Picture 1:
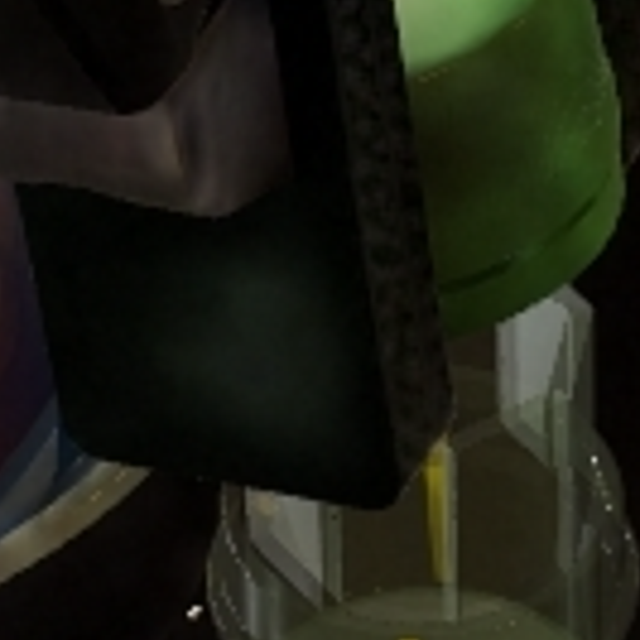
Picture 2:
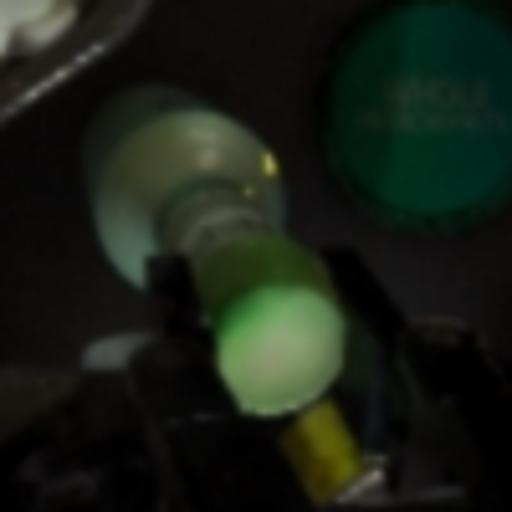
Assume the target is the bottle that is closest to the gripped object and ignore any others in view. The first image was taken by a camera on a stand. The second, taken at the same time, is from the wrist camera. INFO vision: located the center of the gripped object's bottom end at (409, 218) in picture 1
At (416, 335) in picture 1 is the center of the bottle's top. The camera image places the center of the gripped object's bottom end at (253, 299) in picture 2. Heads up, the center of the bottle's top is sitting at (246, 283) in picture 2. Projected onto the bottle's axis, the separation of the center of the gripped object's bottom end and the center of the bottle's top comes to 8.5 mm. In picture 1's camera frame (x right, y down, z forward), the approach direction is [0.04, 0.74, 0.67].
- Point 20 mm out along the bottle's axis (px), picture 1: (409, 67)
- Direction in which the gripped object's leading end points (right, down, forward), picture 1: [0.19, 0.78, 0.60]
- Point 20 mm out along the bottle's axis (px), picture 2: (270, 317)
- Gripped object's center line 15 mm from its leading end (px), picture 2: (272, 342)
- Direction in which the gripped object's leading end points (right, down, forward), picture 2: [-0.04, -0.43, 0.90]
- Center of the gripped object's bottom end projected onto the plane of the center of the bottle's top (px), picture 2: (244, 285)
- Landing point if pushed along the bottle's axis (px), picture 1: (412, 329)

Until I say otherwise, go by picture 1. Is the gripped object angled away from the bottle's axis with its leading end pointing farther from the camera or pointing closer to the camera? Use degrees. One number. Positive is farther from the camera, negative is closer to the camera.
-5

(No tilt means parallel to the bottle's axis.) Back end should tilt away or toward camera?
toward

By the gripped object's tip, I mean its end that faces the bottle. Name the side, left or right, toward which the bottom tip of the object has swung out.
right

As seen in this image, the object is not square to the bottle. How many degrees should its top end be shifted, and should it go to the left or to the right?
9 degrees, to the right

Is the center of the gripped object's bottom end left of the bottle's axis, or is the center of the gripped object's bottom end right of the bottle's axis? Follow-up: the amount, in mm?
0 mm

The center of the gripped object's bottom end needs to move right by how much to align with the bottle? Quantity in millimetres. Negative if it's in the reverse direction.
0
